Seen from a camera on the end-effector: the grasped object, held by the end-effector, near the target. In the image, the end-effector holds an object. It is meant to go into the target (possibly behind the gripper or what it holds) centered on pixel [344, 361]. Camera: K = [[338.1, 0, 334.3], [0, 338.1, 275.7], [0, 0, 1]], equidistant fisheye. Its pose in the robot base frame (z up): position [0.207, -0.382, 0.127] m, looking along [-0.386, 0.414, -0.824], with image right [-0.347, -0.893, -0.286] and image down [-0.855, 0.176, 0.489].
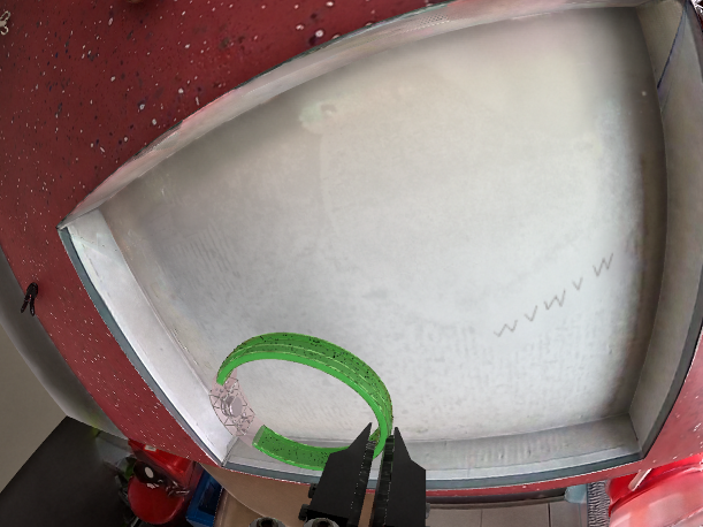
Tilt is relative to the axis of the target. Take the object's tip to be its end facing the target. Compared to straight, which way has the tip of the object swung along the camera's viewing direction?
Away from the camera

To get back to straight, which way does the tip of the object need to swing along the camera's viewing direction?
Toward the camera

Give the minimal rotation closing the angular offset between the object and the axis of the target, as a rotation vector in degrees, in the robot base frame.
[-5, -3, 0]

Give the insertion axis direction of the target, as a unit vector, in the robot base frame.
[0.00, 0.00, -1.00]

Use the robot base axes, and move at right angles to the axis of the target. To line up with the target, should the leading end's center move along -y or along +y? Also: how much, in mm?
21.9 mm -y

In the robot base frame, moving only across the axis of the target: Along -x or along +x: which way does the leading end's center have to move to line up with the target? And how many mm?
13.3 mm +x

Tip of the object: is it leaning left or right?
Left.

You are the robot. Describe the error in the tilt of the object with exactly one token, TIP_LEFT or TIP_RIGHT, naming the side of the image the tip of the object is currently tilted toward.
TIP_LEFT

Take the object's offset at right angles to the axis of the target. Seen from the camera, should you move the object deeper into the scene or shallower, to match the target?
Shallower

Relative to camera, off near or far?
Far

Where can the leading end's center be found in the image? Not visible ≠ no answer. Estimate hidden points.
[302, 401]

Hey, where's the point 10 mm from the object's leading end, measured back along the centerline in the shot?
[295, 417]

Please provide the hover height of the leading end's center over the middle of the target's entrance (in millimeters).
8.9

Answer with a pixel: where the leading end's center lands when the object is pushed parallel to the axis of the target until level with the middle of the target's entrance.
[309, 386]
